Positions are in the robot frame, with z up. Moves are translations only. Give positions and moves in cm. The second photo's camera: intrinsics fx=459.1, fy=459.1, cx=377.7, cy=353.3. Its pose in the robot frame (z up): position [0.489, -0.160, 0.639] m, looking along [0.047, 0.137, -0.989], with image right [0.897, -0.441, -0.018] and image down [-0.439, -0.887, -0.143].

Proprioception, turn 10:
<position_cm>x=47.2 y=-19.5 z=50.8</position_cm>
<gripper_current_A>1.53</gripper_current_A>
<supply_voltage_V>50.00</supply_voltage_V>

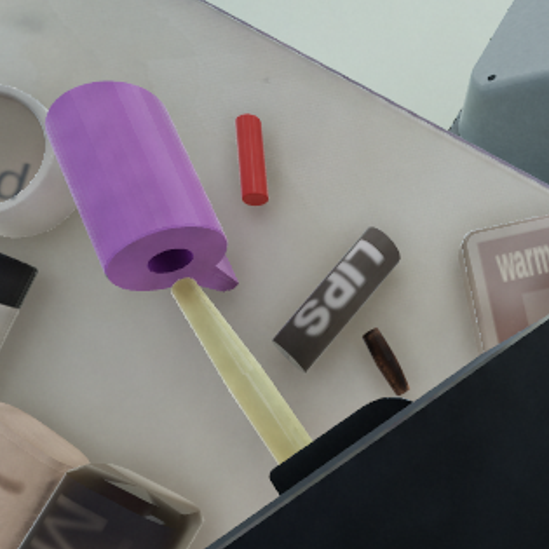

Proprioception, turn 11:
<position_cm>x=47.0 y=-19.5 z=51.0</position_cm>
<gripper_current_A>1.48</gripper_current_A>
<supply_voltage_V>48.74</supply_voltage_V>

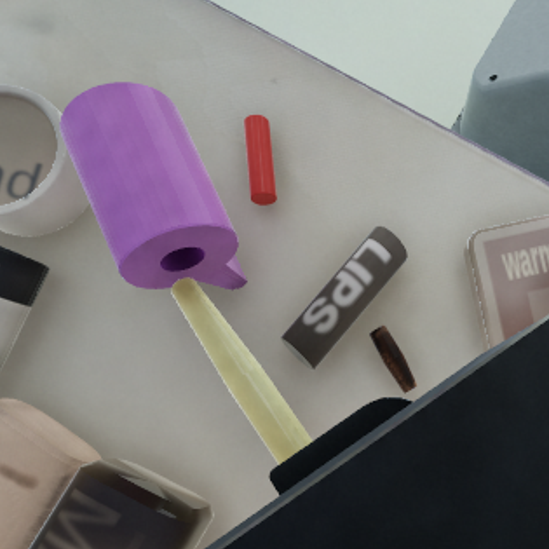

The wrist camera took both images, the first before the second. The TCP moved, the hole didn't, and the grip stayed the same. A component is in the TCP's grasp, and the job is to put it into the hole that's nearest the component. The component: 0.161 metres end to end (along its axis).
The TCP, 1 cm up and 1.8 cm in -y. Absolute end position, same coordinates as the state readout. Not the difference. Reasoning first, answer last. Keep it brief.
Now at x=47.0 y=-19.5 z=51.0
Move by x=0.0 y=-1.8 z=1.0
x: 47.0 + 0.0 = 47.0
y: -19.5 - 1.8 = -21.3
z: 51.0 + 1.0 = 52.0
Answer: x=47.0 y=-21.3 z=52.0

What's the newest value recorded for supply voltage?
48.74 V

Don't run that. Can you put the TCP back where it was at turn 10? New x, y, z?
x=47.2 y=-19.5 z=50.8
